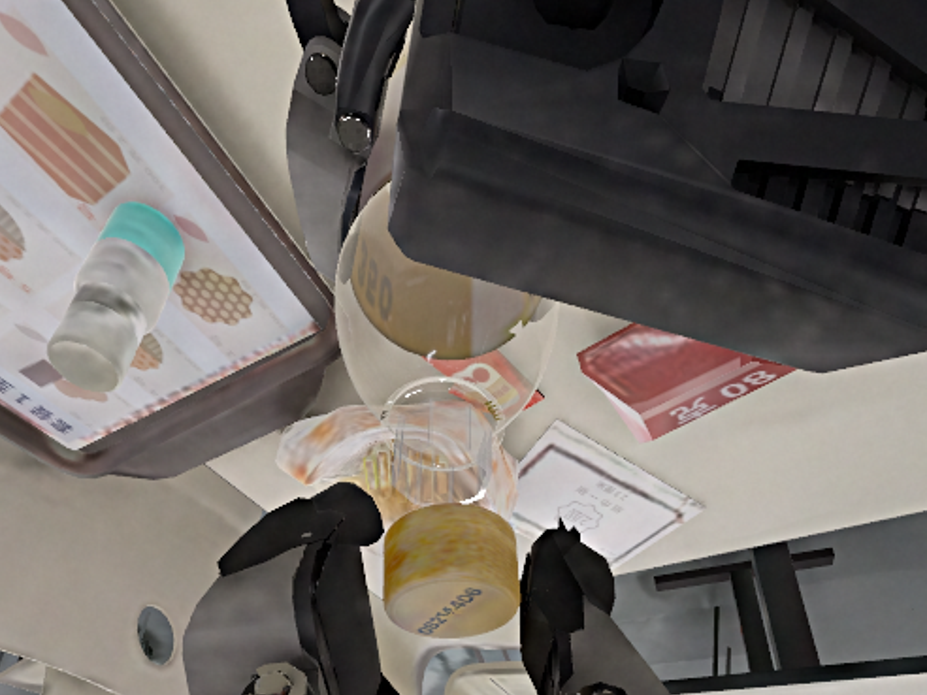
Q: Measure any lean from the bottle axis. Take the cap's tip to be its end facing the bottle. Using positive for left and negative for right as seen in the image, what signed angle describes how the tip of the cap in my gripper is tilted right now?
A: 3.4°

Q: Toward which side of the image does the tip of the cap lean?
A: Left

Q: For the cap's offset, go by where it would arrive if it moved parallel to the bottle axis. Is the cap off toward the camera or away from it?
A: away

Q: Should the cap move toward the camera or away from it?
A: toward

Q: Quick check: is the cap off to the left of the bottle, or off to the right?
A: It's off to the right.

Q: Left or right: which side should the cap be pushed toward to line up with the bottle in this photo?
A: left

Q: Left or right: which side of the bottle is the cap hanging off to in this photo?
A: right
